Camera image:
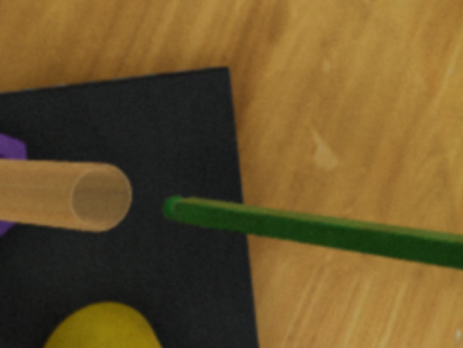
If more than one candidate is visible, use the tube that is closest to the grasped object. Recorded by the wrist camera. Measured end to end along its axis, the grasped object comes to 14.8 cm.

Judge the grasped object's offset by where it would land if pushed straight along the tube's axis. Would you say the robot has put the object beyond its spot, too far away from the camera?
Yes
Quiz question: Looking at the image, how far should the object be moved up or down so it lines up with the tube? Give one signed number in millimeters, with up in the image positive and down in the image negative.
+0.8 mm
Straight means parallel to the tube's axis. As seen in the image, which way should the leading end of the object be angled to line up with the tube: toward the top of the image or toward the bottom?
bottom
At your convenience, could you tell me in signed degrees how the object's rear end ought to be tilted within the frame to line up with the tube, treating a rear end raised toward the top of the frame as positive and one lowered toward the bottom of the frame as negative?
+2°
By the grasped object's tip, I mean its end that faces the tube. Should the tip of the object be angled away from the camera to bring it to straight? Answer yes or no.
no
